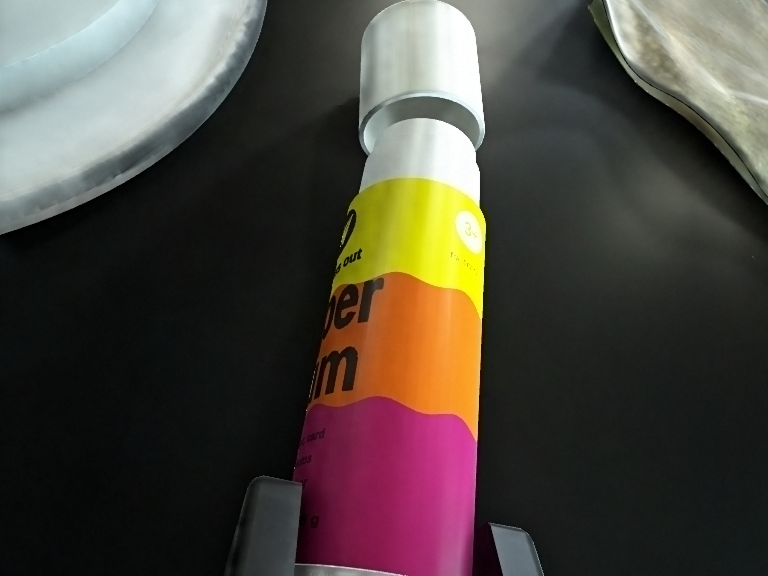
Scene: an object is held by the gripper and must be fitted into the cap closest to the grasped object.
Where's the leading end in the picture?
(423, 157)
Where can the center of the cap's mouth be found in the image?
(421, 137)
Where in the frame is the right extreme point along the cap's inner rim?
(480, 133)
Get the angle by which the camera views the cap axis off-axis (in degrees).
51°
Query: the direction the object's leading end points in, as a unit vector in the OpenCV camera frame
[0.12, -0.83, 0.54]
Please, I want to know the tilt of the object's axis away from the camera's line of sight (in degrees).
44°
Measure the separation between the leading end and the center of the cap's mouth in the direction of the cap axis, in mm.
8 mm
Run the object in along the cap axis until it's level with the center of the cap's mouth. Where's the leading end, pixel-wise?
(422, 129)
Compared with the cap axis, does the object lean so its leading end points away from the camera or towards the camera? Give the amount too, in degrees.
Away, 9°
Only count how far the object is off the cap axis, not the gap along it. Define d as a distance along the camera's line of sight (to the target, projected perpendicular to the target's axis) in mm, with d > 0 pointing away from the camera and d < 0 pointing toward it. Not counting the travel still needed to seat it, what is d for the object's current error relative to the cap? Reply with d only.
-3
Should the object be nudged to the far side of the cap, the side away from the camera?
Yes
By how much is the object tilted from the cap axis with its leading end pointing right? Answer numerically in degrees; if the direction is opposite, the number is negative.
7
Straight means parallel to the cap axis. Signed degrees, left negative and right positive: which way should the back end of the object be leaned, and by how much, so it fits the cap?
+7°
